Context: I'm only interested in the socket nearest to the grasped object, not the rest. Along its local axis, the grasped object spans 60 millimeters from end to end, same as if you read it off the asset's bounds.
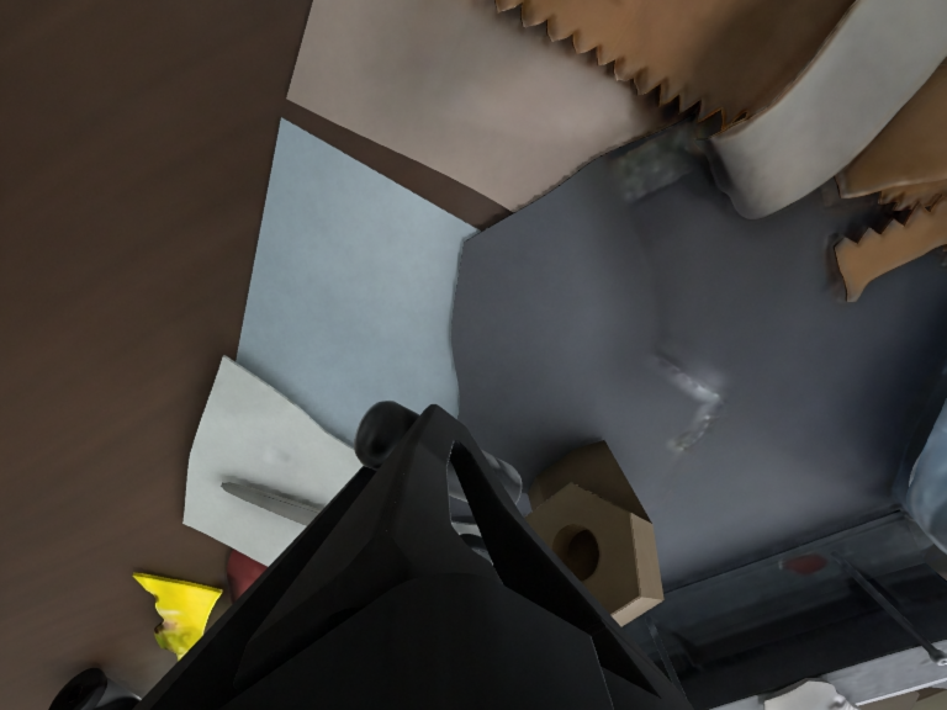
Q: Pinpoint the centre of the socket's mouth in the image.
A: (574, 551)

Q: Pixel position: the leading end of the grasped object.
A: (507, 491)

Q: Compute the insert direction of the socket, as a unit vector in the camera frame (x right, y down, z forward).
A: [0.61, 0.45, 0.65]

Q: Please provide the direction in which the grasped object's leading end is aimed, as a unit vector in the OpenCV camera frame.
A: [0.64, 0.47, 0.61]

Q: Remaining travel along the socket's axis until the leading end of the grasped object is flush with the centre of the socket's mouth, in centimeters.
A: 3.10 cm

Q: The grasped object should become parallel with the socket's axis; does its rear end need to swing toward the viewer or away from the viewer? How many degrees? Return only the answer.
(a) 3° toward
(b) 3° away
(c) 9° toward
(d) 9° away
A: a

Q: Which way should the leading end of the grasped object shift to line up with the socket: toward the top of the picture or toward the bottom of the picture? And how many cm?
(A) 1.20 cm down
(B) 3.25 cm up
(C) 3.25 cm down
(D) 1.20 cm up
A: A

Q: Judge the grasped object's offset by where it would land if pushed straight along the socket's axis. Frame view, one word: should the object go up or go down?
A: down

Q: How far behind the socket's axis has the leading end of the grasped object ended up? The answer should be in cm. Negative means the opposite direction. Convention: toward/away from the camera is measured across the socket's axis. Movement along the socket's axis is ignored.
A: 1.36

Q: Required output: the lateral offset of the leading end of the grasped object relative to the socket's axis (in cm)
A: 1.82 cm
